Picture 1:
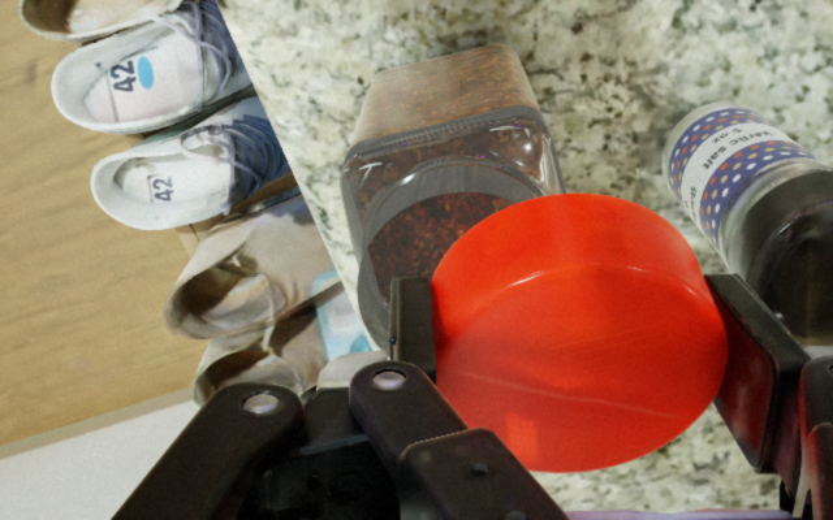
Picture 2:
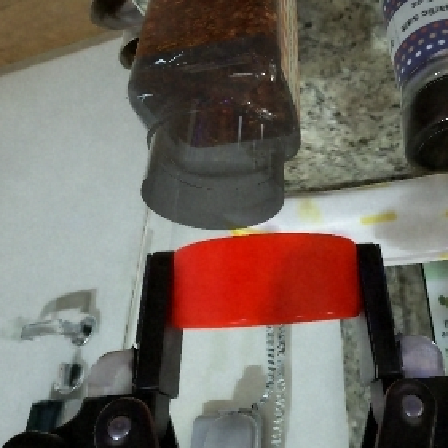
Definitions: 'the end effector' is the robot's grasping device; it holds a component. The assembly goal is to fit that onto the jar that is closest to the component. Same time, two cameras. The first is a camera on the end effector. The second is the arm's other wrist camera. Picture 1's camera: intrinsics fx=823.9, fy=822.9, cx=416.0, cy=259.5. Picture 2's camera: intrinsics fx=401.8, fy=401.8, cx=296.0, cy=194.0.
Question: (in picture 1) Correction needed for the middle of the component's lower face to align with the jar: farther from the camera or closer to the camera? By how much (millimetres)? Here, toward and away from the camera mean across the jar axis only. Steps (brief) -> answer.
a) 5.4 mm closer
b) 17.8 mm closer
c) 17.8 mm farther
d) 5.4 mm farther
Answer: Picture 1: leading end at (560, 305), jar at (463, 293)
Picture 2: leading end at (266, 249), jar at (214, 200)
Let g be the gap along the axis, d the offset away from picture 1's camera, and s the offset to the right in picture 1
s ≈ 20.4 mm
In picture 1 it looks 3.3 mm out along the axis: 0.45 g + 0.89 d - 0.1 s = 3.3
In picture 2 it looks 13.9 mm out along the axis: 0.88 g + 0.45 d - 0.17 s = 13.9
Solving: g = 22.5 mm, d = -5.4 mm
Answer: d
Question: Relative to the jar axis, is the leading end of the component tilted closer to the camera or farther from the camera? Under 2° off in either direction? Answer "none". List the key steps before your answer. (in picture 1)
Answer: If it were straight, the component would be seen about 29° from end-on
It's seen about 42° from end-on
Its back end leans 42 - 29 = 13° farther from the camera, so its leading end points closer to the camera
Answer: Closer
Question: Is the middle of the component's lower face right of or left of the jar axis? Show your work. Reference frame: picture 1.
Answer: Leading end at (560, 305), jar at (463, 293)
Gap along the axis ≈ 22.5 mm
Pushed straight on, it lands at (547, 259)
Its miss has a component of 88.4 px right
Scale that way ≈ 4.34 px/mm
Offset = 88.4 / 4.34 = 20.4 mm
Answer: Right
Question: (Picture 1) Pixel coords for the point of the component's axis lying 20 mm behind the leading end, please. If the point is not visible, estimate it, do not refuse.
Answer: (576, 376)
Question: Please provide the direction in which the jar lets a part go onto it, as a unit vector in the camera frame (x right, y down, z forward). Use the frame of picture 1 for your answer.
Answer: [0.03, -0.42, 0.91]
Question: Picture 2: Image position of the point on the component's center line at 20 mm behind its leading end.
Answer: (268, 315)
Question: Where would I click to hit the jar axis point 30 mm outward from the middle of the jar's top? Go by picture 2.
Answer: (207, 282)
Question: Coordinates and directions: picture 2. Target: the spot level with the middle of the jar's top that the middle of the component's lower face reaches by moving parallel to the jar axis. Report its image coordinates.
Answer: (267, 188)
